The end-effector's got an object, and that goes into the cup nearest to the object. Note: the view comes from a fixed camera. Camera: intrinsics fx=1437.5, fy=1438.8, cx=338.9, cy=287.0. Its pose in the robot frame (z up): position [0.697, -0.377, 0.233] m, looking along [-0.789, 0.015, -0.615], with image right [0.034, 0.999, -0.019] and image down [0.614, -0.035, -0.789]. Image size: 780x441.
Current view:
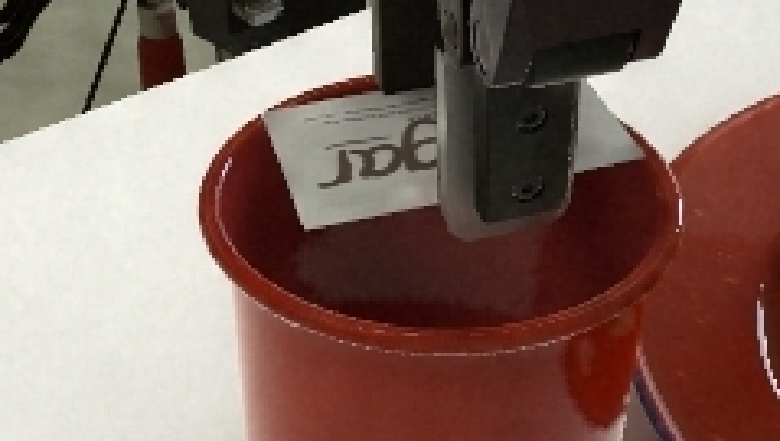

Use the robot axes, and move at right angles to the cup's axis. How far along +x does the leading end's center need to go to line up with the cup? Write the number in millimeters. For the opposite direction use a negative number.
-4
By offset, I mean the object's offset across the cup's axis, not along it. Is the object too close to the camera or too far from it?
Too close
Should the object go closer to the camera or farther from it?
Farther
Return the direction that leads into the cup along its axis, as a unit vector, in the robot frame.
[0.00, 0.00, -1.00]
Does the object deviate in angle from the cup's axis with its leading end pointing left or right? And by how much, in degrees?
4° right
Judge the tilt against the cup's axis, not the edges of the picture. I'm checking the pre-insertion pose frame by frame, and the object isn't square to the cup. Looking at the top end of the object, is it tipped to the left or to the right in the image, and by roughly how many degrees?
To the left, about 4°
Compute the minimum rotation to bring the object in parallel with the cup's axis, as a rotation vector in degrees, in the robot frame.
[-4, 0, 0]
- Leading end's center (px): (432, 142)
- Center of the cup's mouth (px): (439, 186)
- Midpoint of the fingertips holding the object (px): (459, 155)
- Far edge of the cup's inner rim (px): (442, 75)
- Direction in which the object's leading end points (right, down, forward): [0.09, 0.78, 0.62]
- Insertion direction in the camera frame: [0.02, 0.79, 0.61]
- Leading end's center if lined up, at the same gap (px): (441, 129)
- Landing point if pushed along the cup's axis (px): (431, 199)
